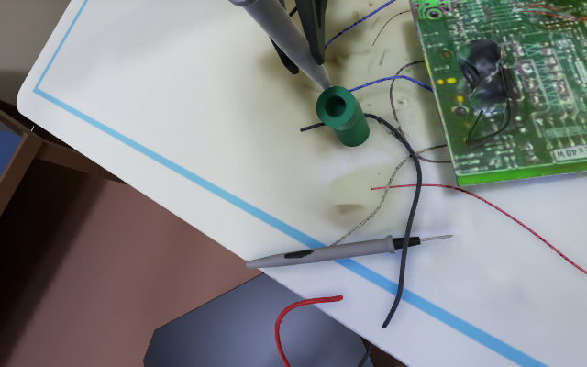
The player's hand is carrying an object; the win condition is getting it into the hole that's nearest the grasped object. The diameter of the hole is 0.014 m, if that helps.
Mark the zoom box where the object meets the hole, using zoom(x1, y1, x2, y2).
zoom(270, 20, 370, 120)
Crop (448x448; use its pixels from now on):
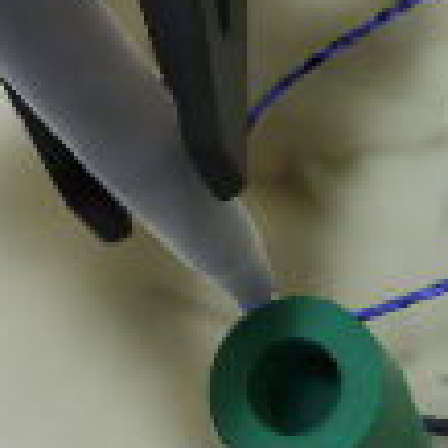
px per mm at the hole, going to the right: 6.7
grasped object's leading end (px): [256, 287]
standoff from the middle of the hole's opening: 0.6 cm
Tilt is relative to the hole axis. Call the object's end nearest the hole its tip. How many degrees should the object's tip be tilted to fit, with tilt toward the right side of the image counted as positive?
2°
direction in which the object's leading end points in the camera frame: [0.31, -0.03, 0.95]
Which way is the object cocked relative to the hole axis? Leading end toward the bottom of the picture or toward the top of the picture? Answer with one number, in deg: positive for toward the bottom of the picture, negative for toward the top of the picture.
3
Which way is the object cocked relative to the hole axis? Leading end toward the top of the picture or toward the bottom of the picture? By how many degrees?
down, 3°
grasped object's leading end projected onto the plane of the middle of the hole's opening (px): [266, 295]
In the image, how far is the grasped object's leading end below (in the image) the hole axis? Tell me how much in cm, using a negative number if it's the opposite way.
-1.3
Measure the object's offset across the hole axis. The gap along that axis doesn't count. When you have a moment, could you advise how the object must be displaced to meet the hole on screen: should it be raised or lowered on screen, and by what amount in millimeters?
Lowered, 13 mm
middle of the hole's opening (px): [293, 386]
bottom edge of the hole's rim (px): [292, 435]
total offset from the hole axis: 1.4 cm
